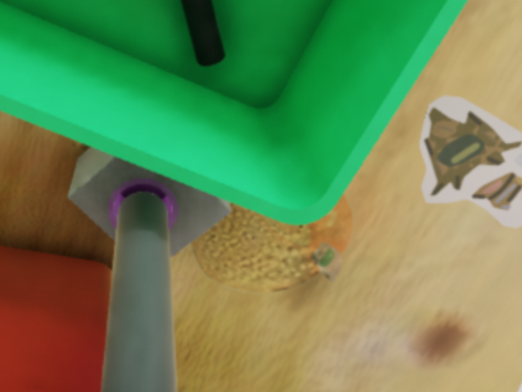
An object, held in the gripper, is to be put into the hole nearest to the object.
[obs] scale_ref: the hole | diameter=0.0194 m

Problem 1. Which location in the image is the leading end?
(142, 212)

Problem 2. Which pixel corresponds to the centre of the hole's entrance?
(142, 210)

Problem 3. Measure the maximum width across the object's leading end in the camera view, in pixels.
50

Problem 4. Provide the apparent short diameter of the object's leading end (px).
44

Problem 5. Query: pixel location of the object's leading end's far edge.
(142, 233)

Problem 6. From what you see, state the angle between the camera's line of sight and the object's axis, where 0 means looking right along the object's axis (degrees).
27

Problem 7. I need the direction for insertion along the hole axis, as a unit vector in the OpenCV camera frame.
[0.05, -0.48, 0.87]

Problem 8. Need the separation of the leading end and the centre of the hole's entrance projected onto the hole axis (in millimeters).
8

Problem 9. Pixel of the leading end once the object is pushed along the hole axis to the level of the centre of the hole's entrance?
(143, 200)

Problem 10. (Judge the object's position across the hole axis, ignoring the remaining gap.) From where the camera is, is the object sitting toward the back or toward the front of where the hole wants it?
front

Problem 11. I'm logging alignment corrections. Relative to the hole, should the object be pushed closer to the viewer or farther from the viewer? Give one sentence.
It should be pushed farther from the viewer.

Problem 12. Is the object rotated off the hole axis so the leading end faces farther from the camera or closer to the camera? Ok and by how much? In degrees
1° farther

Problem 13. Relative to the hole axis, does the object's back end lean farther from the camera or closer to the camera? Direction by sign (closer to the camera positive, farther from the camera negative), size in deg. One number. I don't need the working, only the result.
1

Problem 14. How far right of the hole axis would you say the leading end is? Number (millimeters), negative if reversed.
0
